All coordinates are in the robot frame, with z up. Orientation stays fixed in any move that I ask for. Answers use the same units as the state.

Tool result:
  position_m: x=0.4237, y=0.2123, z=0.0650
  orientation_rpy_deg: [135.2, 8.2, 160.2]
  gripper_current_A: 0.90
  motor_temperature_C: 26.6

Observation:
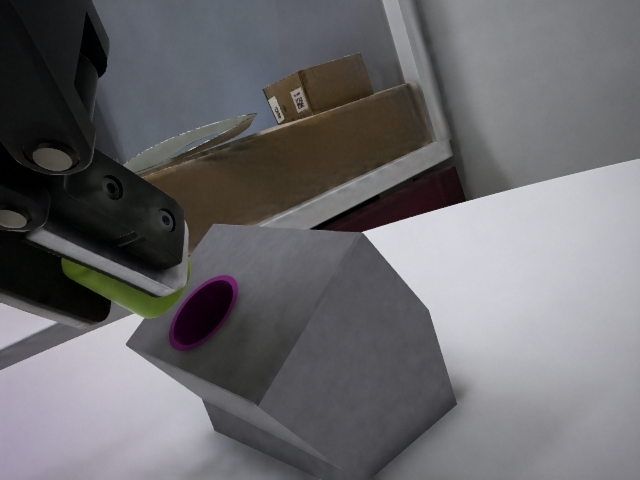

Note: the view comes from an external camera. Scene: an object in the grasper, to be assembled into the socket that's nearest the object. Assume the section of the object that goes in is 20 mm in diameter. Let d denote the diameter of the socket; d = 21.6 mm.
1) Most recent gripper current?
0.90 A
